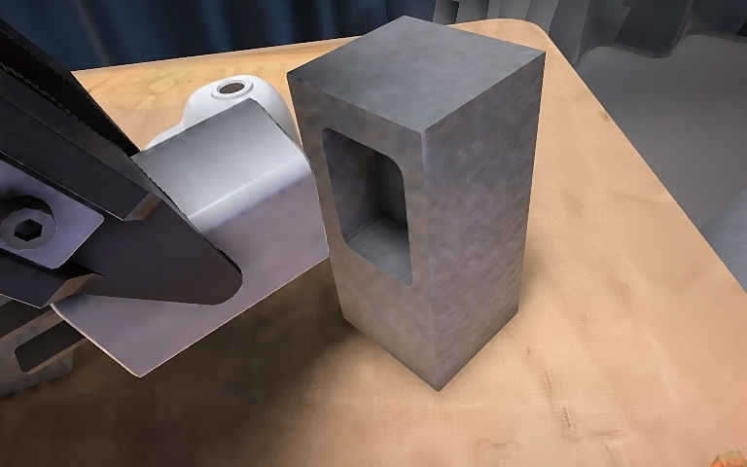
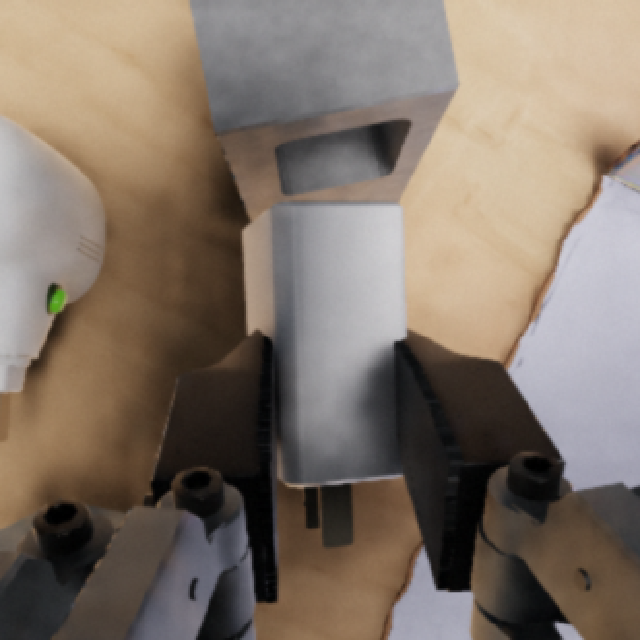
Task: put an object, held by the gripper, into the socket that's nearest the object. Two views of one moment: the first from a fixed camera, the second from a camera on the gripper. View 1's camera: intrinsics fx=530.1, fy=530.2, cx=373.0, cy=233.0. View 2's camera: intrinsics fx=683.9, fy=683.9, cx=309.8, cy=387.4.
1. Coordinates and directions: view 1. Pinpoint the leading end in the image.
(295, 181)
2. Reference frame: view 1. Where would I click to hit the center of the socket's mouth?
(368, 210)
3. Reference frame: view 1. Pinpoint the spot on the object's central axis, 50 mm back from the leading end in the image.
(65, 313)
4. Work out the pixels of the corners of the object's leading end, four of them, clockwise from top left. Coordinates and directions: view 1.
(249, 88), (314, 158), (333, 260), (281, 197)
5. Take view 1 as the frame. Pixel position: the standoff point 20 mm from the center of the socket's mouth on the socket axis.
(300, 257)
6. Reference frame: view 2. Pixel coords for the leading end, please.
(315, 214)
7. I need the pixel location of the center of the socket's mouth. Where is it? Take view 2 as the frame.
(340, 162)
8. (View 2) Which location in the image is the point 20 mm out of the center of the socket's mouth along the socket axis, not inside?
(358, 258)
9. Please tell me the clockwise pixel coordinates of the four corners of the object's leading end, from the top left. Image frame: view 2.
(239, 227), (273, 198), (410, 198), (346, 227)
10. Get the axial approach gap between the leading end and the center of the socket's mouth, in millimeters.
12.4 mm
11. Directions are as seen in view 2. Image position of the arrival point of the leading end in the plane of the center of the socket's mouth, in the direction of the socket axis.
(303, 149)
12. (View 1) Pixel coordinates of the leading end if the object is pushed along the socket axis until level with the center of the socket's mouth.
(338, 154)
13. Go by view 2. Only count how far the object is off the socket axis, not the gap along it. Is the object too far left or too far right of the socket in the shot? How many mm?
Left, 6.6 mm
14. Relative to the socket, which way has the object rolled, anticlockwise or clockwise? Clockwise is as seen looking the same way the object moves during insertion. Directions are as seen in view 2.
clockwise
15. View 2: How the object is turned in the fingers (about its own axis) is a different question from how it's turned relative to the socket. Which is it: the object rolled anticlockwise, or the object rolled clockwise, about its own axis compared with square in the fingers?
clockwise
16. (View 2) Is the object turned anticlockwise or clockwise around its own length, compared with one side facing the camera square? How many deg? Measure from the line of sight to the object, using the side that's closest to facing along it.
clockwise, 15.4°
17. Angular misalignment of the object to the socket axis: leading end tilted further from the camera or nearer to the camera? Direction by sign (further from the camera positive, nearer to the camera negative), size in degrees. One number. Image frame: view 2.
-4.3
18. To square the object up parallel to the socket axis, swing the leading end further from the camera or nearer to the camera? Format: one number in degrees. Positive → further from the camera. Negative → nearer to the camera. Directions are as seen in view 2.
4.3
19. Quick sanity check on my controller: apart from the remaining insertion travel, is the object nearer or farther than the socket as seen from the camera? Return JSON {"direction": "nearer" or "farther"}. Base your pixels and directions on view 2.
{"direction": "nearer"}
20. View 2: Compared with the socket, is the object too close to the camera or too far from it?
Too close
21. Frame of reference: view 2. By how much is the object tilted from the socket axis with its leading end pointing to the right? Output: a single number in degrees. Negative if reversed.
9.0
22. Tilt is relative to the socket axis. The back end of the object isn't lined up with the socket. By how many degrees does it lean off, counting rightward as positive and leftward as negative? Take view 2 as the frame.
-9.0°
